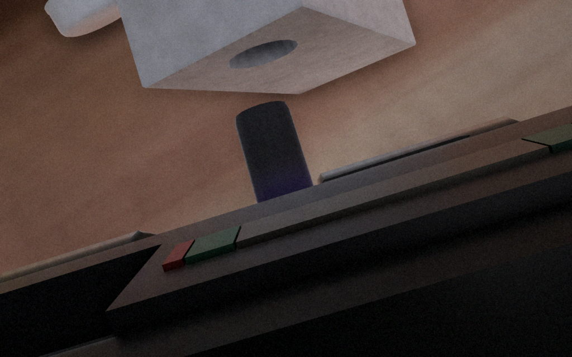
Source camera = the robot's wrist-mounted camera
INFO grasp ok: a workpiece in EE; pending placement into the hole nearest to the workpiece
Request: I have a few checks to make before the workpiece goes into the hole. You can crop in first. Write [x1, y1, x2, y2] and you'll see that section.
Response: [110, 0, 340, 230]
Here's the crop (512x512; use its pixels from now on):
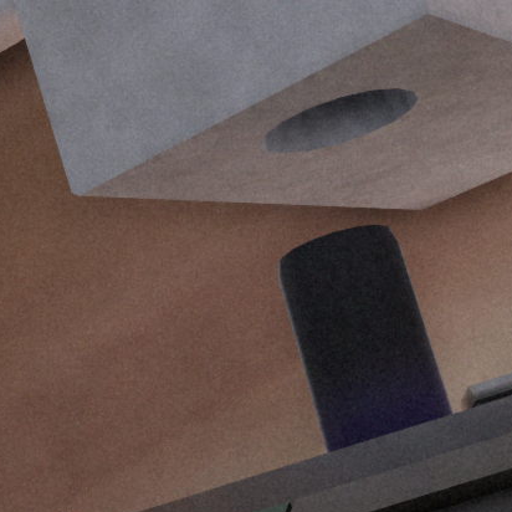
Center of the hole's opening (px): (339, 122)
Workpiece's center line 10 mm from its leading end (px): (361, 333)
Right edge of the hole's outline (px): (418, 97)
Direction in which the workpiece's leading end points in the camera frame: [-0.30, -0.95, 0.12]
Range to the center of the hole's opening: 13.8 cm
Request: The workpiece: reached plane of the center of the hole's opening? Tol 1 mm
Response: No
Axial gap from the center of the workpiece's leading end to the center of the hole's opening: 13.3 mm
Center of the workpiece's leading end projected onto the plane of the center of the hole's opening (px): (299, 134)
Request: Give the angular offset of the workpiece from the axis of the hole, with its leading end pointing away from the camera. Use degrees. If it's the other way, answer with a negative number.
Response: 5
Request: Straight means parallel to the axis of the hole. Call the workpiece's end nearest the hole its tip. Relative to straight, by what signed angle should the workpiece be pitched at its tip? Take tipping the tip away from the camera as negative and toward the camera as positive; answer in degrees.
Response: +5°
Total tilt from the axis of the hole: 5°
